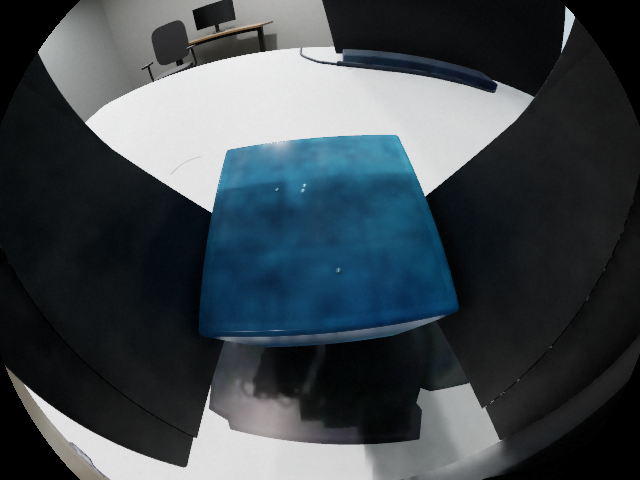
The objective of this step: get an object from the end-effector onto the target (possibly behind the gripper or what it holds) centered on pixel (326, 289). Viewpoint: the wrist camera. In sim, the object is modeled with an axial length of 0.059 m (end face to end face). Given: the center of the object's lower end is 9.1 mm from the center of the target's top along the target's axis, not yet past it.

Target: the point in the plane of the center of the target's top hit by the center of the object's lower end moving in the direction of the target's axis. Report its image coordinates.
(324, 288)
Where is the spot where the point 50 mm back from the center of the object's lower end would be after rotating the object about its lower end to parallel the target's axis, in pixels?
(319, 213)
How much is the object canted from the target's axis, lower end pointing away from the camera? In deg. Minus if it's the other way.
+5
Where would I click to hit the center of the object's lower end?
(324, 281)
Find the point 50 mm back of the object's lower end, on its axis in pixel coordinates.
(320, 227)
